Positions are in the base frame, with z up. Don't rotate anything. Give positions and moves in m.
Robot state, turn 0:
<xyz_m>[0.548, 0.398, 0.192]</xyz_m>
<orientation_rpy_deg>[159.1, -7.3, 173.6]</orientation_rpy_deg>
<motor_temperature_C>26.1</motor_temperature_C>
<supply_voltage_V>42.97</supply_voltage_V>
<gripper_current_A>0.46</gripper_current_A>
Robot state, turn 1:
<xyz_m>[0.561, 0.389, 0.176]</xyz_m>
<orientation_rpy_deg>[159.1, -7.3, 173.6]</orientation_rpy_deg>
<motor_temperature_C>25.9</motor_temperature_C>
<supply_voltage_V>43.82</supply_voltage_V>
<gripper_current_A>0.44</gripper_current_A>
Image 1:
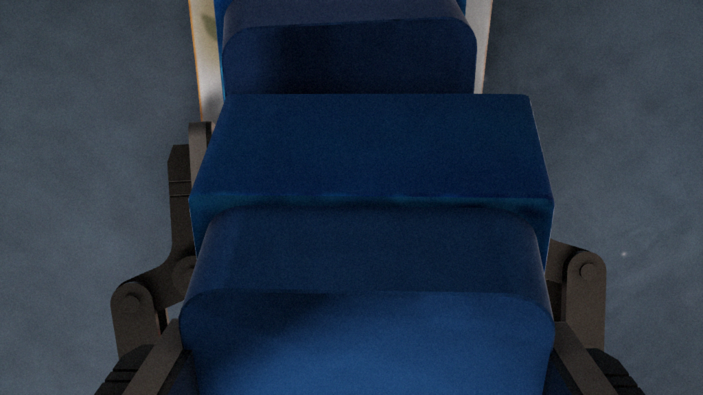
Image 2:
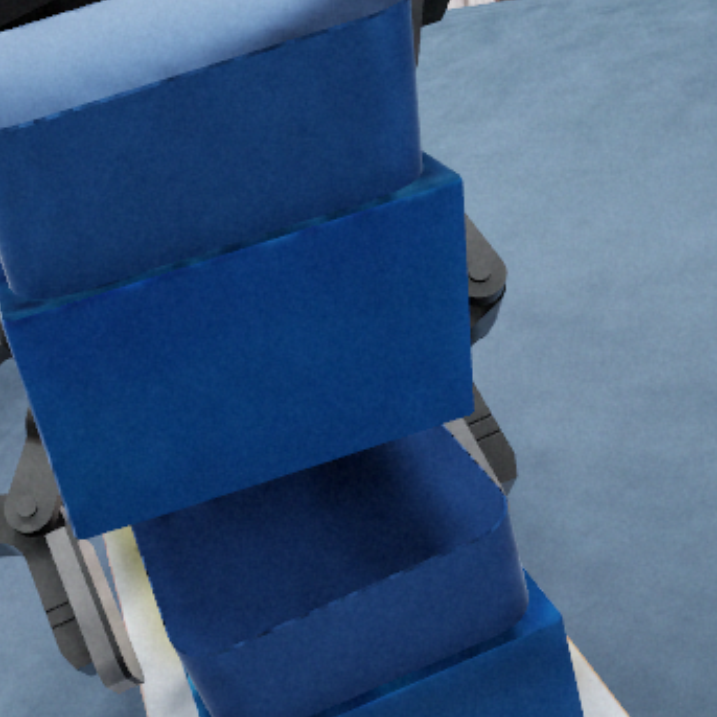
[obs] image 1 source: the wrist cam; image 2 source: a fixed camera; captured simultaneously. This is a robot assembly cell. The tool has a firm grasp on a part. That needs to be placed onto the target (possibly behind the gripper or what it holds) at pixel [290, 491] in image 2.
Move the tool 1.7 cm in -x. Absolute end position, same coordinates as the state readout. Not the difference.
[0.544, 0.389, 0.176]
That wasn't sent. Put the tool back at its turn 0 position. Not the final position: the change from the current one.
[-0.013, 0.009, 0.016]
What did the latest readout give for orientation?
[159.1, -7.3, 173.6]
